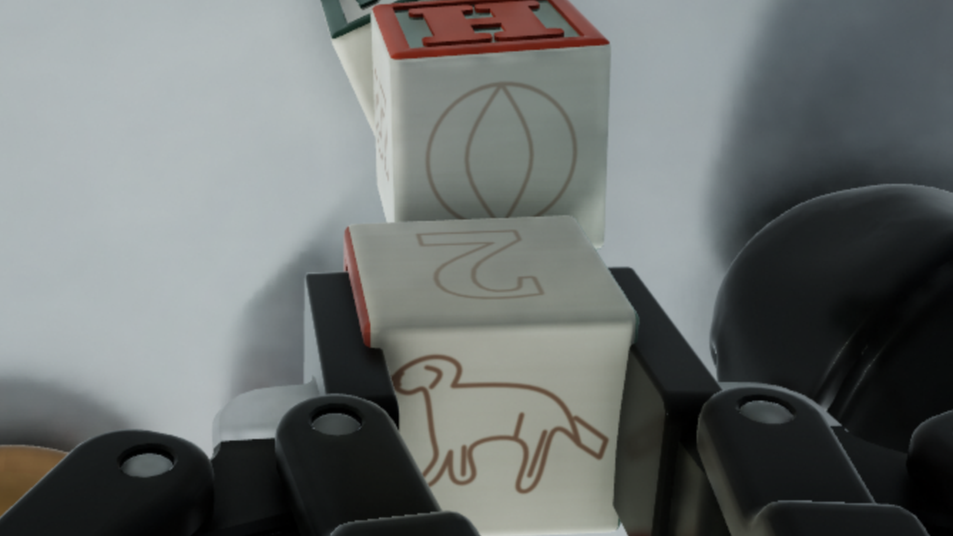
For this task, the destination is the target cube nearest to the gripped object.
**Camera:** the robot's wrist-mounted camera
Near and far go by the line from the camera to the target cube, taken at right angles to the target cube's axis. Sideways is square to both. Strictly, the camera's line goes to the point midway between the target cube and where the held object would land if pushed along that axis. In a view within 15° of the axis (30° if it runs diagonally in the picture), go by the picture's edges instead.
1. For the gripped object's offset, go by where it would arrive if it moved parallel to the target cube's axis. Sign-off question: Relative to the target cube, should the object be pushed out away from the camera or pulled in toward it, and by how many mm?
In toward the camera, 15.3 mm

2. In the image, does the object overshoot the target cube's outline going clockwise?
Yes.

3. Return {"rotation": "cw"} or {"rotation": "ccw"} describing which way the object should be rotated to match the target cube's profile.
{"rotation": "ccw"}

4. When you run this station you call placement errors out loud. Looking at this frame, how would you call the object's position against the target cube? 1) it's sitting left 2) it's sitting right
1

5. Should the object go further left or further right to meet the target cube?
right

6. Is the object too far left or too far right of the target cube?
left
